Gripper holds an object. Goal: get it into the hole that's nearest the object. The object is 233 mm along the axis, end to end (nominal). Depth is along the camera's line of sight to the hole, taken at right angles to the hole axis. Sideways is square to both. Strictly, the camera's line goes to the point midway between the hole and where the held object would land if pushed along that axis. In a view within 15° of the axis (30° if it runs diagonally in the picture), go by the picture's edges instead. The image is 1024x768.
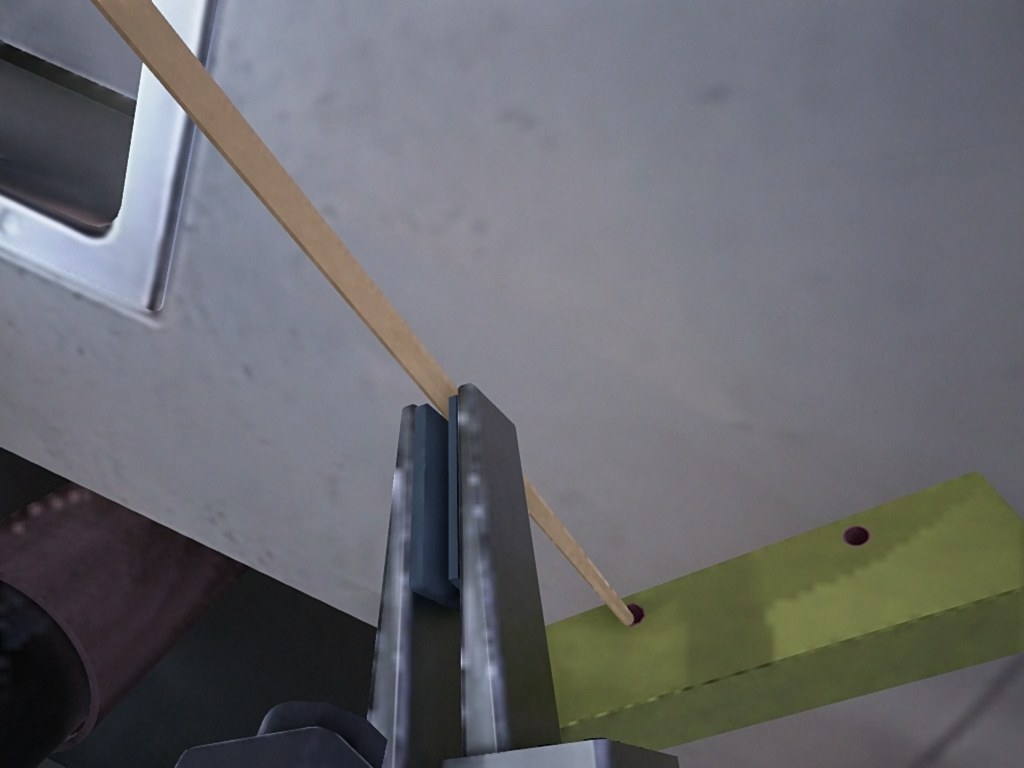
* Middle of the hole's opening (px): [634, 613]
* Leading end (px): [627, 617]
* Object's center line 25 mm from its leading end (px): [599, 583]
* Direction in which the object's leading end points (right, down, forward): [0.47, 0.67, 0.58]
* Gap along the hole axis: 1.4 mm
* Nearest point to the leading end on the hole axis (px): [632, 611]
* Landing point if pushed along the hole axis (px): [629, 620]
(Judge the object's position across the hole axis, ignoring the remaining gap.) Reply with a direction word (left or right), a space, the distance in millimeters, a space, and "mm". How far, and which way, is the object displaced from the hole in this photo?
left 2.6 mm
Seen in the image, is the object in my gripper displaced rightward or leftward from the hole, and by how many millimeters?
Leftward, 2.6 mm
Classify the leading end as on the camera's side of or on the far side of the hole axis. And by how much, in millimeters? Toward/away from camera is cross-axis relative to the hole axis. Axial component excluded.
0.8 mm to the camera's side
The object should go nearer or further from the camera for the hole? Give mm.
Further, 0.8 mm.
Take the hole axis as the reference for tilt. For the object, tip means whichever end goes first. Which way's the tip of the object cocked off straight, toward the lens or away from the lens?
Away
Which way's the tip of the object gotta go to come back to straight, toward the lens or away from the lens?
Toward
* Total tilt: 9°
